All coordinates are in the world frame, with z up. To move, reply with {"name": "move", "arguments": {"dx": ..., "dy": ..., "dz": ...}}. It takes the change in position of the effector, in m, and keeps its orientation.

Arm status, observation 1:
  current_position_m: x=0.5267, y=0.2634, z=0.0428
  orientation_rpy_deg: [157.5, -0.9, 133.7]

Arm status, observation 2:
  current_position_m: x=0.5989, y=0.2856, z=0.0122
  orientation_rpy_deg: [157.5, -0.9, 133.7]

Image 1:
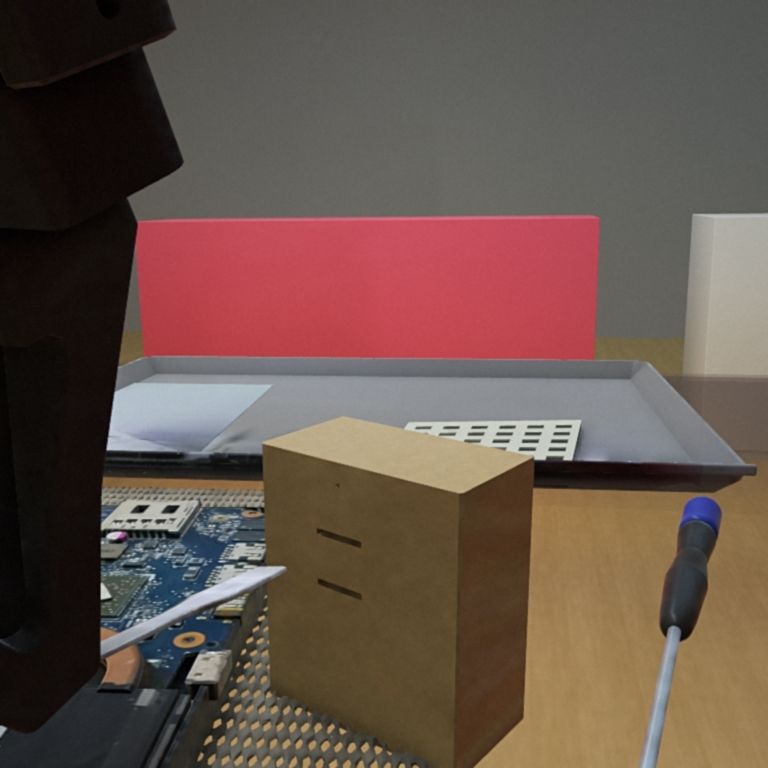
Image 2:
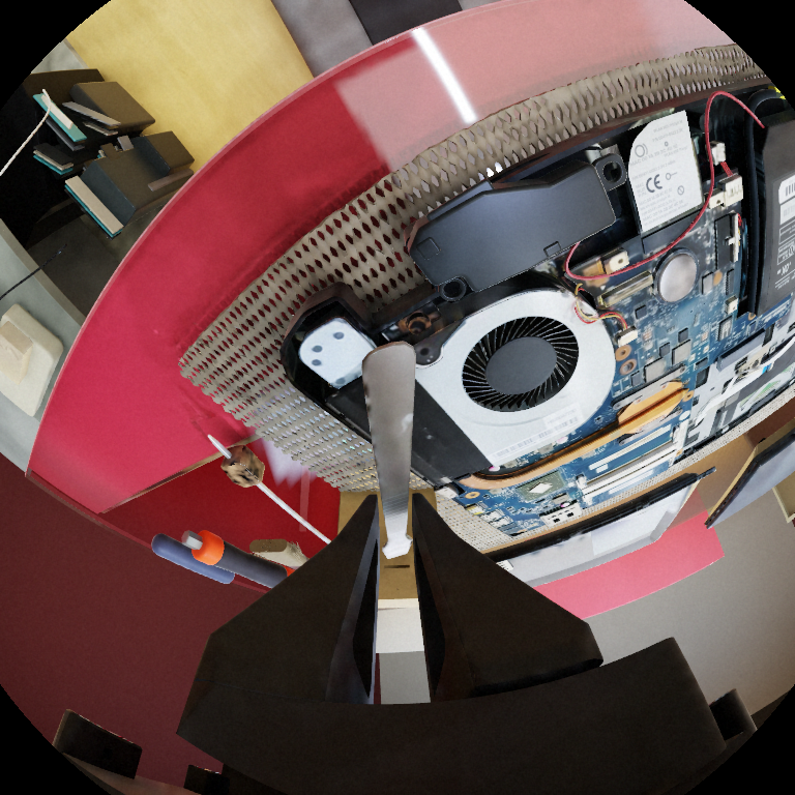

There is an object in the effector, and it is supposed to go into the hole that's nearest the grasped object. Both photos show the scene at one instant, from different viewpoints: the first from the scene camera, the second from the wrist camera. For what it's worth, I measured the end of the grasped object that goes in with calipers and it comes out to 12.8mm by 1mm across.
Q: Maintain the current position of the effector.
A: {"name": "move", "arguments": {"dx": 0.0000, "dy": 0.0000, "dz": 0.0000}}
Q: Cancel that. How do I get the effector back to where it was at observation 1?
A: {"name": "move", "arguments": {"dx": -0.0722, "dy": -0.0222, "dz": 0.0306}}
